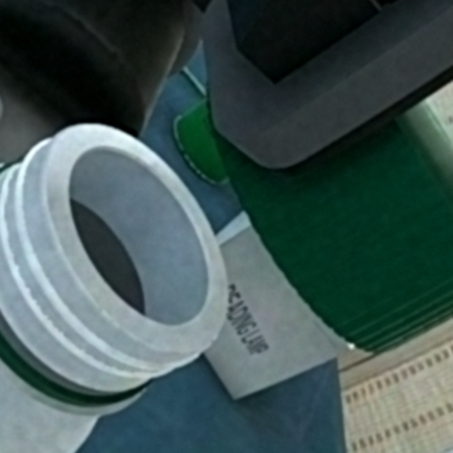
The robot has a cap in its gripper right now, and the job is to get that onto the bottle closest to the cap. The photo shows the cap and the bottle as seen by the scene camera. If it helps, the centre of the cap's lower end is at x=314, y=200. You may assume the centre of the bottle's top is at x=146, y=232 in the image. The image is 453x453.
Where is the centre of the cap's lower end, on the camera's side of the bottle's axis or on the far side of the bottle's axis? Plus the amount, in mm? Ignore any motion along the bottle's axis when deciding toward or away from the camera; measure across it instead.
Far side, 6.0 mm
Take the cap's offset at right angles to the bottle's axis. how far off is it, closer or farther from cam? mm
farther, 6.0 mm
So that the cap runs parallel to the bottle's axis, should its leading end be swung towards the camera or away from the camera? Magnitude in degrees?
0 deg
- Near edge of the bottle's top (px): x=68, y=269
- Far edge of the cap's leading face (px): x=345, y=172
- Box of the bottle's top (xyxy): [42, 122, 230, 354]
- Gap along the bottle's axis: 19.5 mm
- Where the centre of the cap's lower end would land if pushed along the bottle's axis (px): x=197, y=270
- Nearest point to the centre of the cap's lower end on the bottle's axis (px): x=266, y=153
